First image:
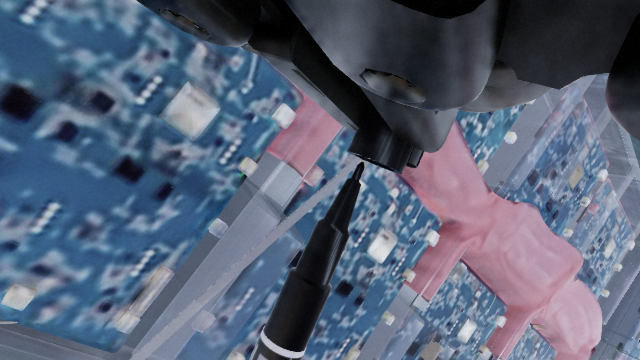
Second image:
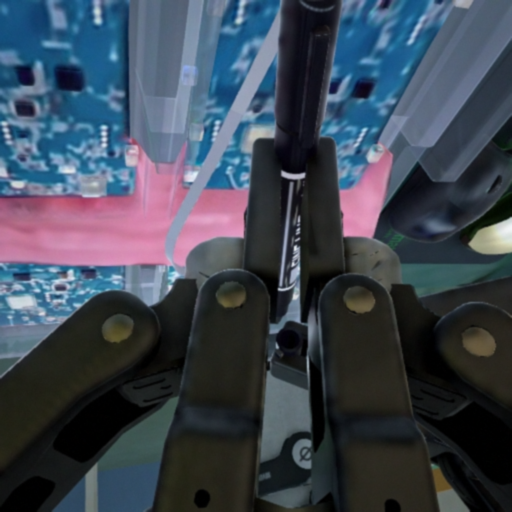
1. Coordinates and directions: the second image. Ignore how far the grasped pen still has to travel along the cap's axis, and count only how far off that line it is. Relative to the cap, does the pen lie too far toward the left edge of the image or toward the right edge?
It lies too far toward the left edge.
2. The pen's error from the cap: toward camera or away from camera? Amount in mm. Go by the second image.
Away from camera, 6.1 mm.
